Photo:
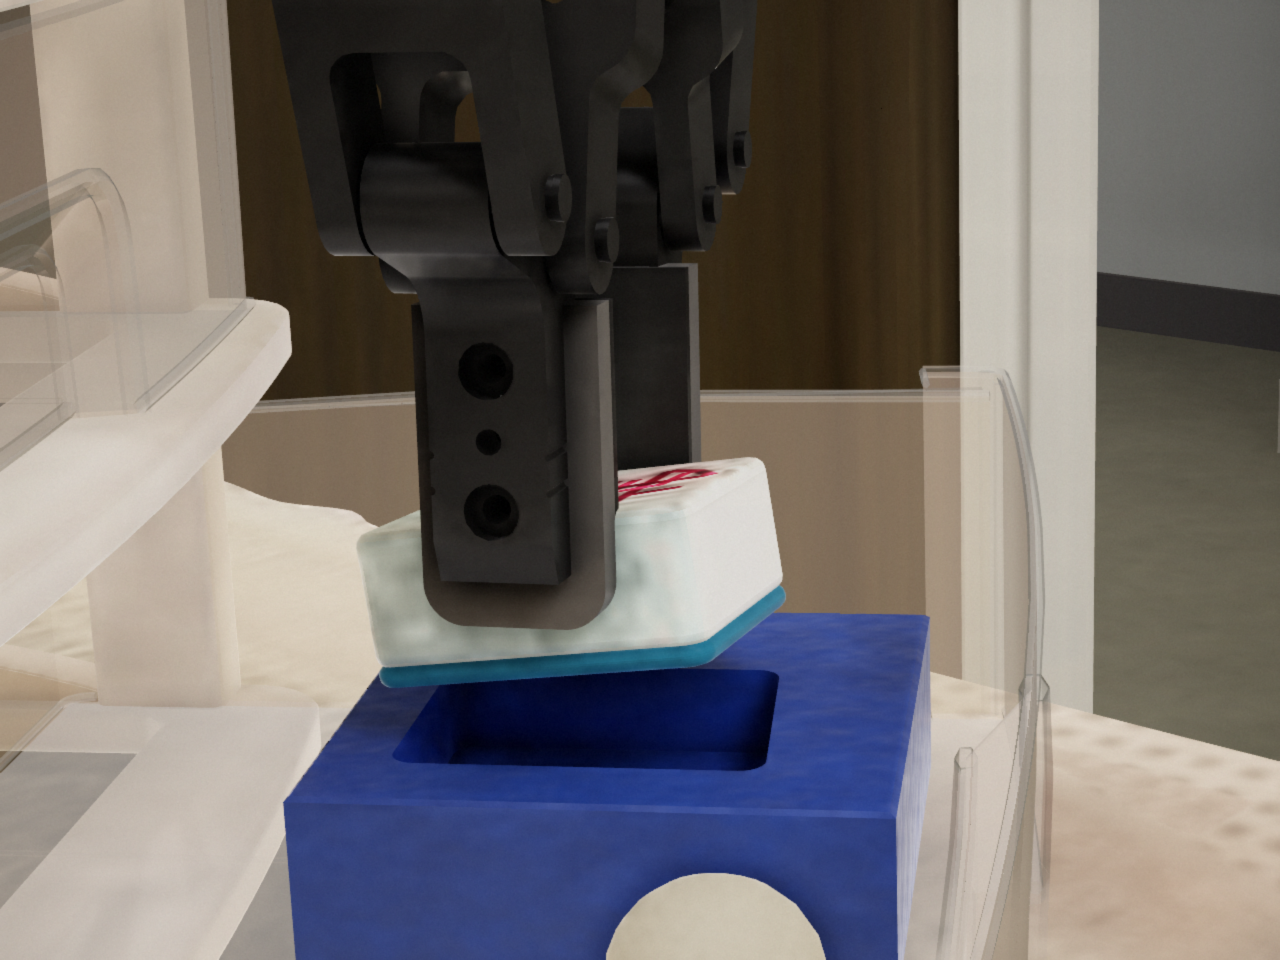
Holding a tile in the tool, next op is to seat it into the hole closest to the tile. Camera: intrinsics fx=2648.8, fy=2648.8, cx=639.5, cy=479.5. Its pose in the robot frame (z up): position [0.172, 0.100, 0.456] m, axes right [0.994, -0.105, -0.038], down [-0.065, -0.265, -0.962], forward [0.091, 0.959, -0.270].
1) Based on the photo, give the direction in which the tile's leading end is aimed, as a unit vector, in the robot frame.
[0.11, -0.15, -0.98]
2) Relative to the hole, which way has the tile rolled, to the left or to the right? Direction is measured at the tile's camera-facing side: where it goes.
left
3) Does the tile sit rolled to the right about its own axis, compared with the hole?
no
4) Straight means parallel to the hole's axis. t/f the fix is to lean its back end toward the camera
true
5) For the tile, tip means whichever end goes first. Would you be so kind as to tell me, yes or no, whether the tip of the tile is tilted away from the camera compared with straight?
No
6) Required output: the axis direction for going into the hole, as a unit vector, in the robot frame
[0.00, 0.00, -1.00]
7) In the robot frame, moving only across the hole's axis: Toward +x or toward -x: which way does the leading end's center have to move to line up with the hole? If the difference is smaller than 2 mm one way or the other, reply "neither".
neither
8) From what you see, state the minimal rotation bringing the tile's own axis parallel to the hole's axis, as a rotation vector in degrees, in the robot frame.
[8, 6, 0]
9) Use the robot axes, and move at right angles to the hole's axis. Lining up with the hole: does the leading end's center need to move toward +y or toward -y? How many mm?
-y, 0.5 mm
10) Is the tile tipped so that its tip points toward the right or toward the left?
Its tip points toward the right.
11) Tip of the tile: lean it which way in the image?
Left
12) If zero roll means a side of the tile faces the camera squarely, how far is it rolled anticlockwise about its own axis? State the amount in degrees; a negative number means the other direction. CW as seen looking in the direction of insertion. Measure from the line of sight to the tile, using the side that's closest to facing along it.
-26
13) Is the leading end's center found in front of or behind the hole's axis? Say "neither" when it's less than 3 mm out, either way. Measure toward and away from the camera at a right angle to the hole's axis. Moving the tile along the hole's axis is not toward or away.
neither
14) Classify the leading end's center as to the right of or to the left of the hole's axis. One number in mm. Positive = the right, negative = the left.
-0.2
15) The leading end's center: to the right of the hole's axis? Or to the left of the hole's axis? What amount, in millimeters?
left, 0.2 mm
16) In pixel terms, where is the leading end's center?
[593, 645]
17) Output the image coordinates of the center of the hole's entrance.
[598, 714]
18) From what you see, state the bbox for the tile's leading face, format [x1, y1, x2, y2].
[373, 600, 804, 691]
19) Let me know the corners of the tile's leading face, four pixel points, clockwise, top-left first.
[373, 691], [495, 625], [804, 600], [706, 668]
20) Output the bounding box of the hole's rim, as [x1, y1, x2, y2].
[386, 664, 792, 771]
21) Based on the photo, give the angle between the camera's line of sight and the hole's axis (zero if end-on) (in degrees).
69 deg
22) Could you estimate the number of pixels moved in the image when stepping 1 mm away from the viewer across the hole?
2.8
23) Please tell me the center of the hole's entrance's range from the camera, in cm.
33.2 cm
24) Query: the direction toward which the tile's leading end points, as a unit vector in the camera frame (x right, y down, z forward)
[0.16, 0.98, 0.14]
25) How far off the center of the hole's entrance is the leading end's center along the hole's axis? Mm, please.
9.0 mm
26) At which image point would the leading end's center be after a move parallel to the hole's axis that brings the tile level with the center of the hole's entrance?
[596, 713]
